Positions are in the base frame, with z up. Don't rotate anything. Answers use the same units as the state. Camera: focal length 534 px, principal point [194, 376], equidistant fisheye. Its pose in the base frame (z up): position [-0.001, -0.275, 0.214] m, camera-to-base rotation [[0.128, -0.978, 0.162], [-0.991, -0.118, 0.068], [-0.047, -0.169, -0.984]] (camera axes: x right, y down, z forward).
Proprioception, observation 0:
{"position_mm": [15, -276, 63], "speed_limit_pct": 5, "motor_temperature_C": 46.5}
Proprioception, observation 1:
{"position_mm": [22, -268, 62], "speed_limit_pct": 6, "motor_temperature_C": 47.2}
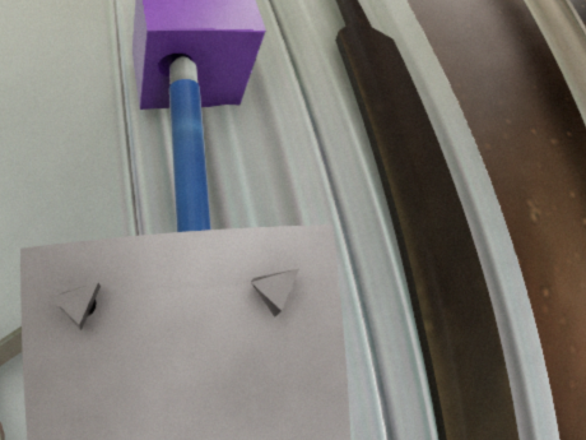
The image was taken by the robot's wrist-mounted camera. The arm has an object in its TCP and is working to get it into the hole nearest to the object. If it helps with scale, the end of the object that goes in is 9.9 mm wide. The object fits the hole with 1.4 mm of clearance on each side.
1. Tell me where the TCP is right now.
[22, -268, 62]
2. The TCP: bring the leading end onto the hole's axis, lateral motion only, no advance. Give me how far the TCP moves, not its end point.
[-1, 2, -4]
